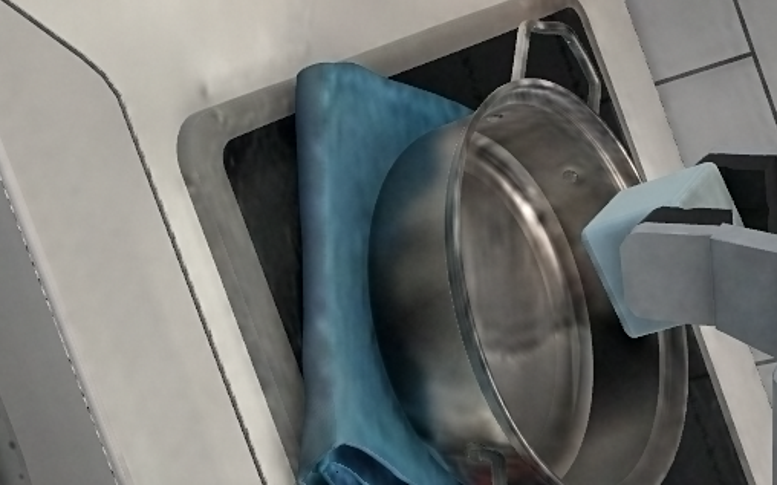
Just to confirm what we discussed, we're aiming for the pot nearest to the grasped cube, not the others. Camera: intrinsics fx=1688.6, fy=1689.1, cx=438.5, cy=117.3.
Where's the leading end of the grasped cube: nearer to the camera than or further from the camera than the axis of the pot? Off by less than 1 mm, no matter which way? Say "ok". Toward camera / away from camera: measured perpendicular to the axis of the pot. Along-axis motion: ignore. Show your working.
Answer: Leading end at (621,264), pot at (581,288)
Gap along the axis ≈ 29.4 mm
Pushed straight in, it lands at (502,295)
Its miss has a component of 77.6 px nearer to the camera
Scale that way ≈ 2.29 px/mm
Offset = 77.6 / 2.29 = 33.9 mm
Answer: Nearer
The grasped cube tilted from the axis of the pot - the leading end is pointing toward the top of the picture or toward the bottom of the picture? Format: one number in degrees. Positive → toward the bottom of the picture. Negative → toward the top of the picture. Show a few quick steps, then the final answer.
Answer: Leading end at (621,264)
10 mm back along its center line: (663,251)
If it were straight, that would be at (664,253)
The difference has a component of 1.9 px toward the top of the picture
At about 5.01 px/mm, that's 1.9 / 5.01 = 0.4 mm
Its rear end leans asin(0.4 / 10) = 2° that way, so its leading end points toward the bottom of the picture
Answer: +2
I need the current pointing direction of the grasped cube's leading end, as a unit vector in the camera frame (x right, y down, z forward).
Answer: [-0.79, 0.30, 0.53]
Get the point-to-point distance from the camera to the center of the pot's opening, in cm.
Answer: 39.2 cm
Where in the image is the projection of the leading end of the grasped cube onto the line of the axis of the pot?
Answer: (694,260)
